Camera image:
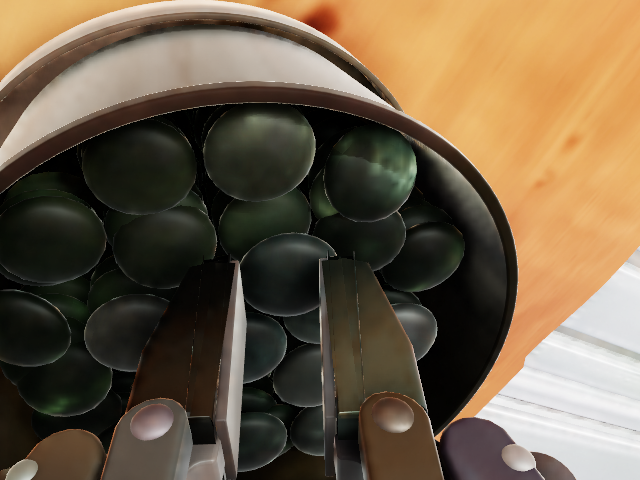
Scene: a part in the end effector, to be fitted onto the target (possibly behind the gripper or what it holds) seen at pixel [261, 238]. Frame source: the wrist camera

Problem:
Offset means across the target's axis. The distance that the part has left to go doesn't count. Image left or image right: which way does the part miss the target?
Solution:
Image right

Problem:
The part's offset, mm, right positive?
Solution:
3.2 mm

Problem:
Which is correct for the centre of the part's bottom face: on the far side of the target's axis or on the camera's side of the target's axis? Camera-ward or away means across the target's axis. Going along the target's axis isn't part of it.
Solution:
far side
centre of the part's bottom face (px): (288, 269)
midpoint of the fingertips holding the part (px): (281, 277)
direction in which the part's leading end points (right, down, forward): [-0.15, -0.62, 0.77]
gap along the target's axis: 8.4 mm
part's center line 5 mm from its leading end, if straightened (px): (293, 285)
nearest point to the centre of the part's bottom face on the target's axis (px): (269, 263)
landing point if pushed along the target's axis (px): (279, 245)
